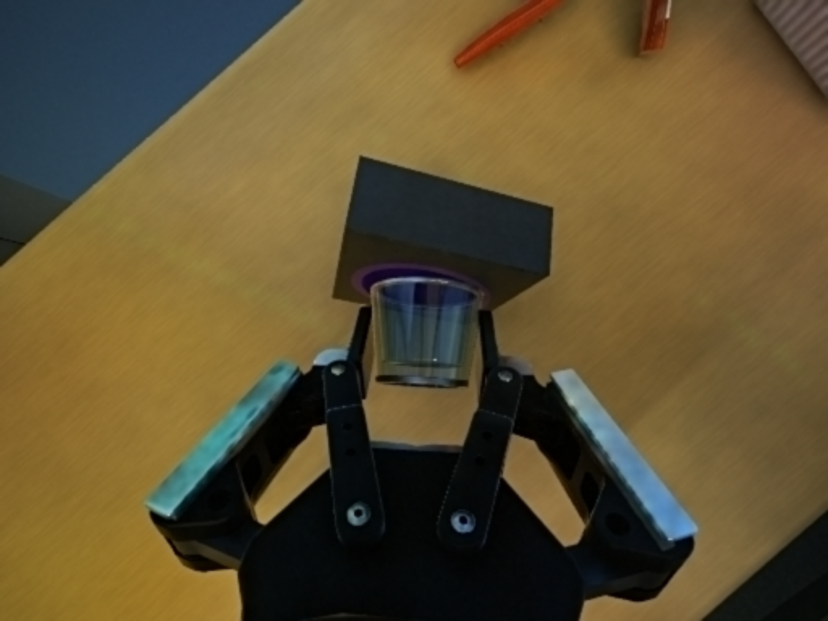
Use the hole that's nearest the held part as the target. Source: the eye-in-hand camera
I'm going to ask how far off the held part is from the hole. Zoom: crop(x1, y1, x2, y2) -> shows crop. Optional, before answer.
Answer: crop(300, 190, 560, 450)
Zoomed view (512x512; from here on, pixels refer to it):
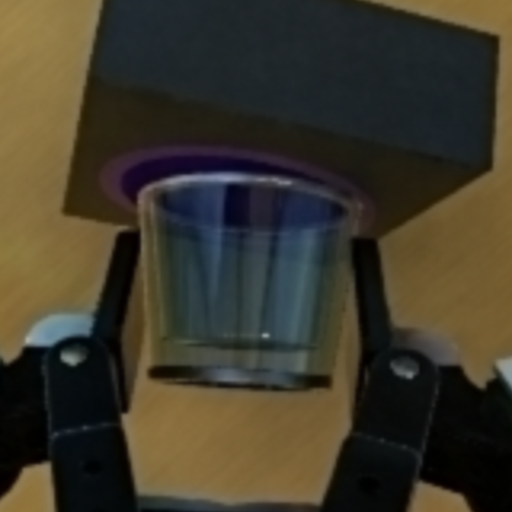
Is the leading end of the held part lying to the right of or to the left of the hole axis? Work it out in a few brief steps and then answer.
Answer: Leading end at [249, 203], hole at [236, 203]
Gap along the axis ≈ 3.0 mm
Pushed straight in, it lands at [251, 190]
Its miss has a component of 13.2 px to the right
Scale that way ≈ 4.39 px/mm
Offset = 13.2 / 4.39 = 3.0 mm
=> Right
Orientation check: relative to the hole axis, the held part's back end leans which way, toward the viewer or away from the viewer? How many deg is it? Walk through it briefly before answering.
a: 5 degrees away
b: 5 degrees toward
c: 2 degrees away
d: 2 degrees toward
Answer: If it were straight, the held part would be seen about 71° from end-on
It's seen about 76° from end-on
Its back end leans 76 - 71 = 5° away from the viewer, so its leading end points toward the viewer
=> a
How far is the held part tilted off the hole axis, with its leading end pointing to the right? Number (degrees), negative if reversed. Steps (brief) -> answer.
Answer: Leading end at [249, 203]
30 mm back along its center line: [242, 338]
If it were straight, that would be at [231, 335]
The difference has a component of 11.6 px to the right
At about 4.71 px/mm, that's 11.6 / 4.71 = 2.5 mm
Its back end leans asin(2.5 / 30) = 5° that way, so its leading end points to the left
=> -5
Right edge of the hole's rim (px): [353, 219]
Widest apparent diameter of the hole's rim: 237 px
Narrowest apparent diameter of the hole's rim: 79 px
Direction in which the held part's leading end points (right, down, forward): [0.06, -0.98, 0.20]
